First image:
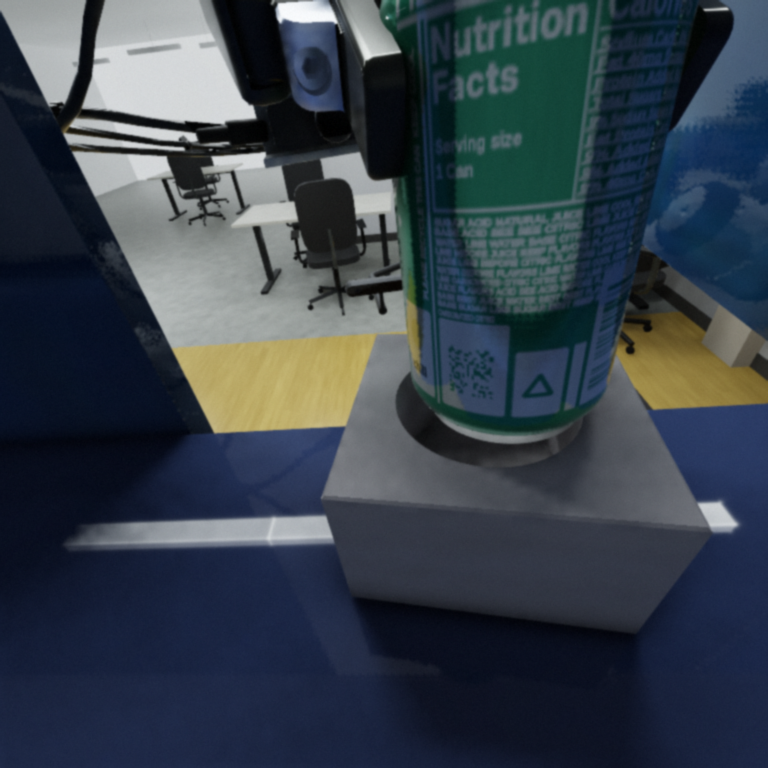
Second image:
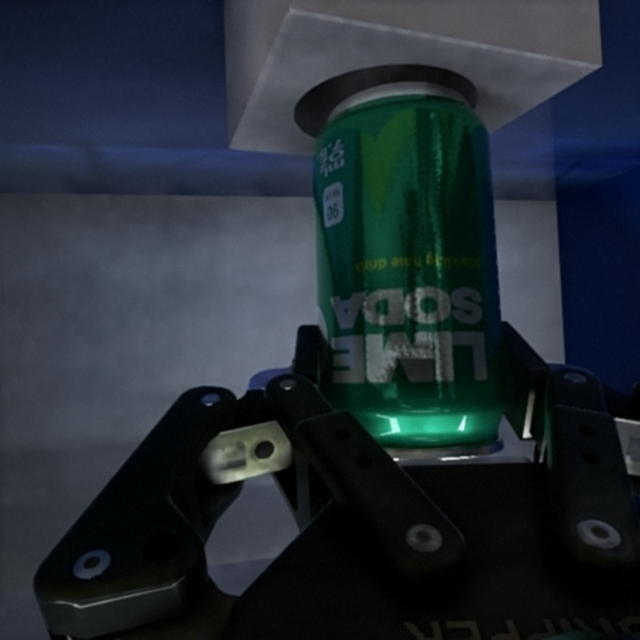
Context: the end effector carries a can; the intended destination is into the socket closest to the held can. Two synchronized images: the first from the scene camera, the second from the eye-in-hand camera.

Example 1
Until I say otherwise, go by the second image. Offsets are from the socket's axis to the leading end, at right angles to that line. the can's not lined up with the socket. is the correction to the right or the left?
to the left
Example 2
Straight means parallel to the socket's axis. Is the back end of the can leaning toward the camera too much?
Yes
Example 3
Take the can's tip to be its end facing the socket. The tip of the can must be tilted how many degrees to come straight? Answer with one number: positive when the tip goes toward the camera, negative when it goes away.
+5°
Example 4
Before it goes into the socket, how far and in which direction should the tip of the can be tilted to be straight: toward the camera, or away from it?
5° toward the camera
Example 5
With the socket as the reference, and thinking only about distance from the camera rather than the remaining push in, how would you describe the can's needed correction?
Closer to the camera
